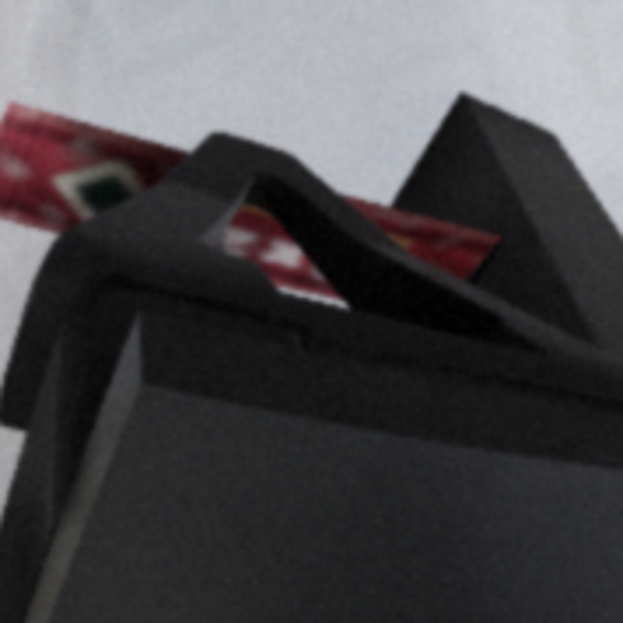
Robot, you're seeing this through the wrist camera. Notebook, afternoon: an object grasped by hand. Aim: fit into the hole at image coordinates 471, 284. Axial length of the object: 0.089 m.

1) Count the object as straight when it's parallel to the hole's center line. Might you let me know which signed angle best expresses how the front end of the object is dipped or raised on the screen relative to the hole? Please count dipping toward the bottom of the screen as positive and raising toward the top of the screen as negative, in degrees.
-5.1°

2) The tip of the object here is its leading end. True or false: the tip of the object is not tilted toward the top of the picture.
False

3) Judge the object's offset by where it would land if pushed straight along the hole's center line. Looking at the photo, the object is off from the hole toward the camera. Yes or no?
Yes

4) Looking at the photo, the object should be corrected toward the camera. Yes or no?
No

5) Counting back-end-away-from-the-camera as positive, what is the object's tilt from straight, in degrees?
-1.7 degrees

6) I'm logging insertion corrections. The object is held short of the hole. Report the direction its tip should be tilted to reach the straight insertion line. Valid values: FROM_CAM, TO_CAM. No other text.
TO_CAM

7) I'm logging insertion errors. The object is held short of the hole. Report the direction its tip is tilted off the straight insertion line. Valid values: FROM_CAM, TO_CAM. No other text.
FROM_CAM
